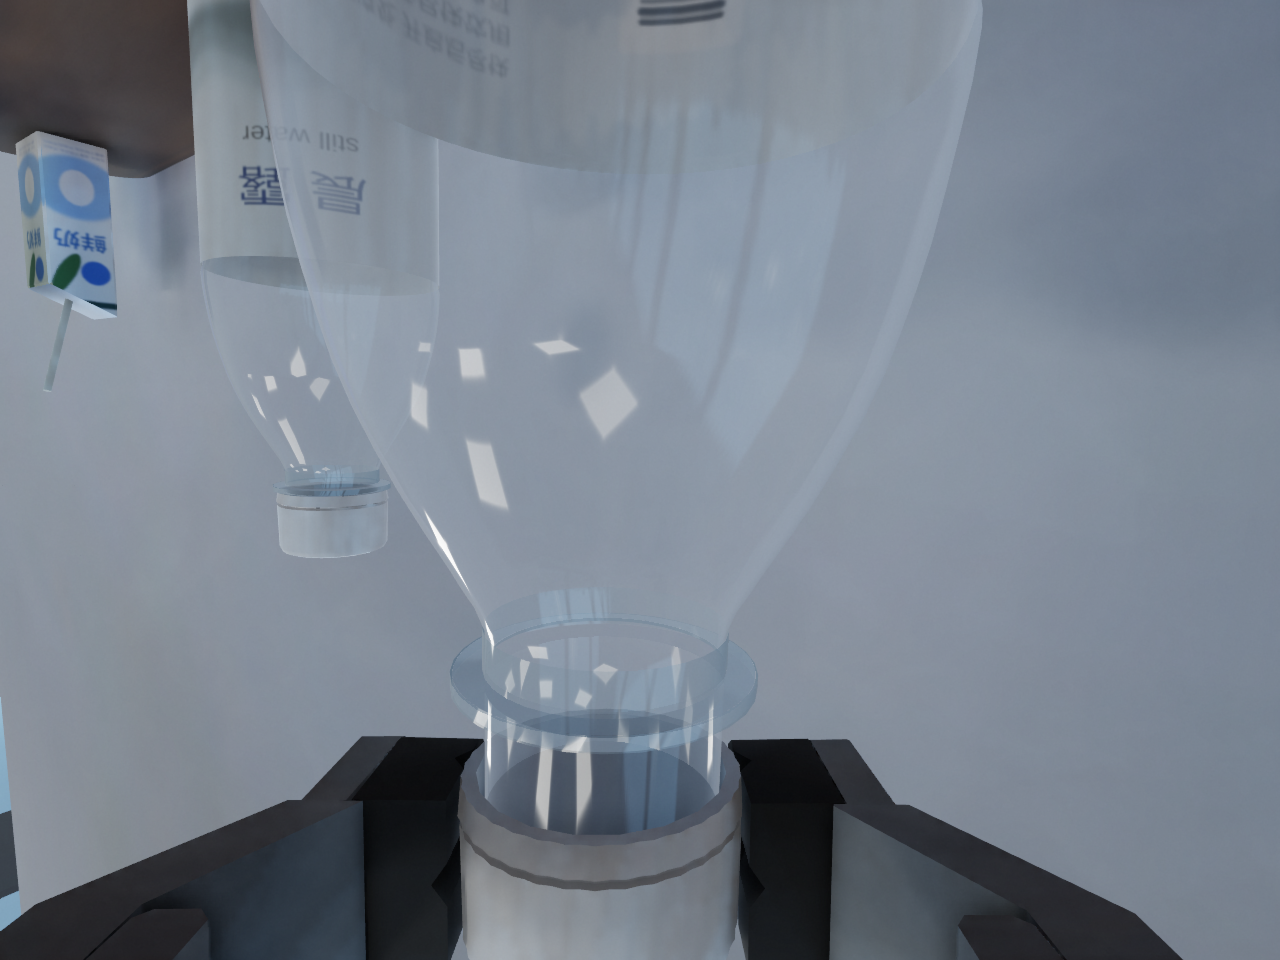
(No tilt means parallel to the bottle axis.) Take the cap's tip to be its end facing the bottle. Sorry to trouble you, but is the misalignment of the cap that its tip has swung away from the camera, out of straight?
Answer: Yes
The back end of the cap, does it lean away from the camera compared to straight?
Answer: No
